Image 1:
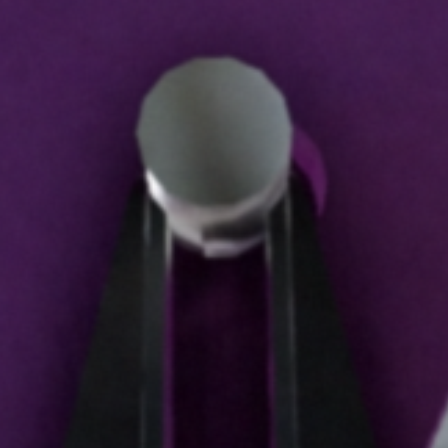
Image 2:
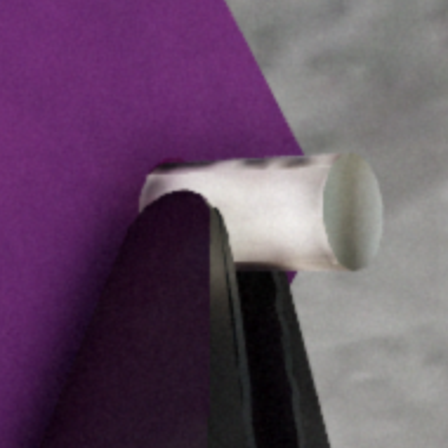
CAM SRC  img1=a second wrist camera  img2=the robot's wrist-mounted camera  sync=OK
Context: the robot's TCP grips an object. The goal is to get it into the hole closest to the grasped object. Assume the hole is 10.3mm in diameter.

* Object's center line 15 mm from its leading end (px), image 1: (214, 141)
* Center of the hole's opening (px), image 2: (175, 214)
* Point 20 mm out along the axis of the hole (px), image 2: (380, 215)
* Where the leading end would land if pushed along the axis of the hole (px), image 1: (219, 194)
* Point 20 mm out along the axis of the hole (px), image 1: (258, 115)
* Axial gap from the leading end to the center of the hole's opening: 1.6 mm
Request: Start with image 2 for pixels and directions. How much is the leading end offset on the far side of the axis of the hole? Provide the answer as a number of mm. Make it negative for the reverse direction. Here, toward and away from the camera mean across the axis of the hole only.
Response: -2.4
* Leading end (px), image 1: (219, 190)
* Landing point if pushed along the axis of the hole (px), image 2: (158, 214)
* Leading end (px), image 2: (172, 214)
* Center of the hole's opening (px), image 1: (251, 182)
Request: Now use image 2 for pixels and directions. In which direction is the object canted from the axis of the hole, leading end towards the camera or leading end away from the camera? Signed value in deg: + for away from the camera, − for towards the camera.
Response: 0.9
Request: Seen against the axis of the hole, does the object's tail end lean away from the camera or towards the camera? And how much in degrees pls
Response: Towards, 0.9°
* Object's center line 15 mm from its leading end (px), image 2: (323, 212)
